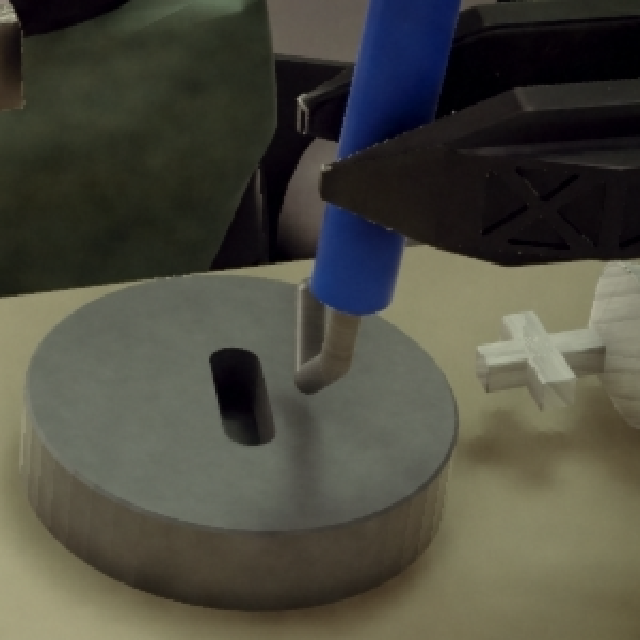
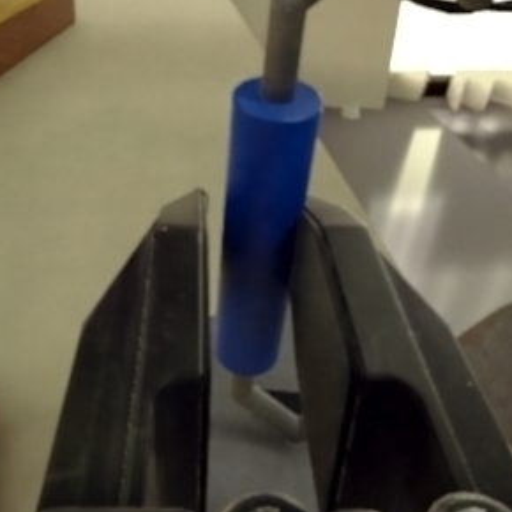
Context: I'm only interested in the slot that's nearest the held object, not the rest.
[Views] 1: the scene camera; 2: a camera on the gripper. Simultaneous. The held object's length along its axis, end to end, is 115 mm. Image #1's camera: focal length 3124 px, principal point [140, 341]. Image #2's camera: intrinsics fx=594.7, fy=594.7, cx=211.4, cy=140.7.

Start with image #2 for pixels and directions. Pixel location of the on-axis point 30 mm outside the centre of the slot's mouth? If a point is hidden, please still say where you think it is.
[323, 318]
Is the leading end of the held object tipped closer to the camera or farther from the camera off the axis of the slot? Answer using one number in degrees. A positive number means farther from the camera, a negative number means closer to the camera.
4
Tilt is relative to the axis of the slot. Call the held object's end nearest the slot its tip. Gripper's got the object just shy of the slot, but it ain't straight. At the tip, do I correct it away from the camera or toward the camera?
Toward
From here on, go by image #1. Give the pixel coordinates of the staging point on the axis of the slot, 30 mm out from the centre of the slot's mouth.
[260, 243]
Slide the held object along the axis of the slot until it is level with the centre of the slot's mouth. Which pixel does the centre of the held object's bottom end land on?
[304, 407]
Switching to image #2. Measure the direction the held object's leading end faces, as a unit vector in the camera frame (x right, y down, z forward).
[-0.05, 0.83, 0.56]
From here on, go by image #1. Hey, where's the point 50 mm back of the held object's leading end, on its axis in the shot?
[362, 132]
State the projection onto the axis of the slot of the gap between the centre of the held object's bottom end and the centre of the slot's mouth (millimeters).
3.2 mm
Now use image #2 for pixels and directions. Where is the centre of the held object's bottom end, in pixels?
[294, 437]
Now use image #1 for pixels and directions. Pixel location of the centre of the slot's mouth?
[242, 395]
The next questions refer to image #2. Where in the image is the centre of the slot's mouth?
[303, 408]
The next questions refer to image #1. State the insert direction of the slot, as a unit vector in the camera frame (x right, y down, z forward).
[-0.07, 0.81, 0.58]
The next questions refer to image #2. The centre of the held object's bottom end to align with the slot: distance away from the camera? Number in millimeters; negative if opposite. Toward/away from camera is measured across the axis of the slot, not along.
10.3
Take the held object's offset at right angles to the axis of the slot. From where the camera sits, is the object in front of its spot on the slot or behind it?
in front
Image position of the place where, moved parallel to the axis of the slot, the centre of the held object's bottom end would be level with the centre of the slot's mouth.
[292, 445]
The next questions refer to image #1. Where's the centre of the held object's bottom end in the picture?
[306, 391]
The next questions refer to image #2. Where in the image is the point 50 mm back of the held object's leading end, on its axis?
[330, 278]
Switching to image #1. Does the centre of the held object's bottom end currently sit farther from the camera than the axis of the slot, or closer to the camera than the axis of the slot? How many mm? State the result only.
Closer, 1.0 mm
